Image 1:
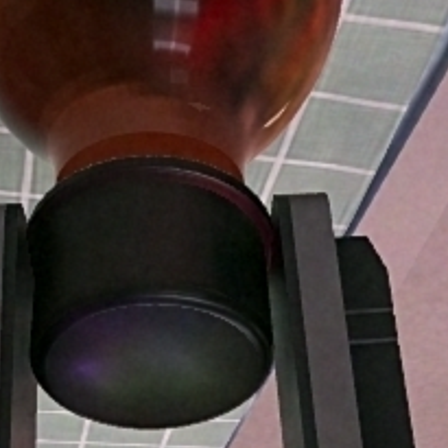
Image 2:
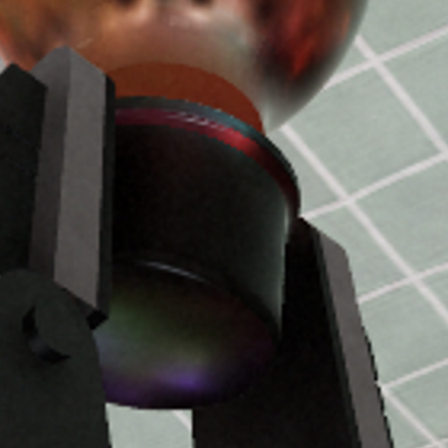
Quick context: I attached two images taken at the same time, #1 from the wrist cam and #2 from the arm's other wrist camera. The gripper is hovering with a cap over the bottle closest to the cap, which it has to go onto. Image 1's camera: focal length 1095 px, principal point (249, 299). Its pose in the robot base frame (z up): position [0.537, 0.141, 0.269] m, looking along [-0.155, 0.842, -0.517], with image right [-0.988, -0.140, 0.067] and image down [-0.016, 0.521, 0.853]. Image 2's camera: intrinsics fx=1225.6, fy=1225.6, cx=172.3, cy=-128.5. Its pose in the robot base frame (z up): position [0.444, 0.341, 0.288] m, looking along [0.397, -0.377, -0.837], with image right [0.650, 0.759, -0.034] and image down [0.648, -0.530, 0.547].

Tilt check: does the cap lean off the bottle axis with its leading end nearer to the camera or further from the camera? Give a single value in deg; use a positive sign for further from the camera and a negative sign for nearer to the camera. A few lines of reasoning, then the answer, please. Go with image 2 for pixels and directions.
Leading end at (162, 186)
20 mm back along its center line: (139, 337)
If it were straight, that would be at (154, 327)
The difference has a component of 11.9 px further from the camera
At about 5.82 px/mm, that's 11.9 / 5.82 = 2.0 mm
Its rear end leans asin(2.0 / 20) = 6° that way, so its leading end points nearer to the camera
Final answer: -6
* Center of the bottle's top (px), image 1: (150, 193)
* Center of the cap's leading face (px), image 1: (151, 243)
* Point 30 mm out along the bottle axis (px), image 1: (155, 386)
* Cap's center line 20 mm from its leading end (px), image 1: (153, 364)
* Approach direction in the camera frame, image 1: [-0.07, -0.85, 0.52]
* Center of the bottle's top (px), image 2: (161, 139)
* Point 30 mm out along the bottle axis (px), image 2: (150, 344)
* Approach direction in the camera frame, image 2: [0.03, -0.55, 0.84]
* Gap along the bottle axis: 8.2 mm
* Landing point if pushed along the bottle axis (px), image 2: (164, 137)
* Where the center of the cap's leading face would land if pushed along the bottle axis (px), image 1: (150, 195)
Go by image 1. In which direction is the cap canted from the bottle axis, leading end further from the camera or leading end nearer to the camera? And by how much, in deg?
Further, 7 degrees
